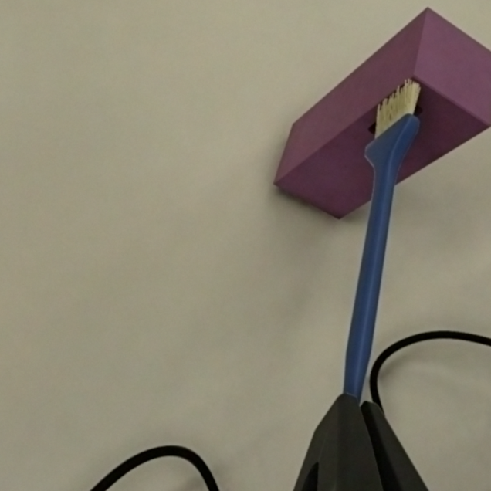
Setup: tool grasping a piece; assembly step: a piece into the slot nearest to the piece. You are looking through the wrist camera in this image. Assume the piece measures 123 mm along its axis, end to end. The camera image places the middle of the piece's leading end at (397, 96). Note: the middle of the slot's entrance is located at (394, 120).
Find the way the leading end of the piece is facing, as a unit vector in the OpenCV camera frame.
[0.16, -0.71, 0.69]
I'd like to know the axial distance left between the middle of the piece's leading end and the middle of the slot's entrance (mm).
2.8
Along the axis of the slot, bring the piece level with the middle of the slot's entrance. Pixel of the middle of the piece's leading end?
(399, 89)
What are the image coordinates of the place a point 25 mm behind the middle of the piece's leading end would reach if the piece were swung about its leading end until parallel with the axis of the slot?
(384, 159)
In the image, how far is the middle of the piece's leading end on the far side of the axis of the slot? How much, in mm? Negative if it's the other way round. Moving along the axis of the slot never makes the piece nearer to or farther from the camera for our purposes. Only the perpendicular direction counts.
-15.5
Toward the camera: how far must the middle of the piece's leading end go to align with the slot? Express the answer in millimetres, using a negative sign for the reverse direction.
-15.5
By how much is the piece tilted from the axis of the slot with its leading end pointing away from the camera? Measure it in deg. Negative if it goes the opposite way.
7
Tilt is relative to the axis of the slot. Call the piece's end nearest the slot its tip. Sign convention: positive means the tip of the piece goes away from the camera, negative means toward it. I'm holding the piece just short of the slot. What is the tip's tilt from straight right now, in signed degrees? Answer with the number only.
7
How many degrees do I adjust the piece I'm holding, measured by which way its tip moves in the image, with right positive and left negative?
2°
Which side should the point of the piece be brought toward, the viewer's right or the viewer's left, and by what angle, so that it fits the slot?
The viewer's right, 2°
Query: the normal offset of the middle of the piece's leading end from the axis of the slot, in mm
15.5
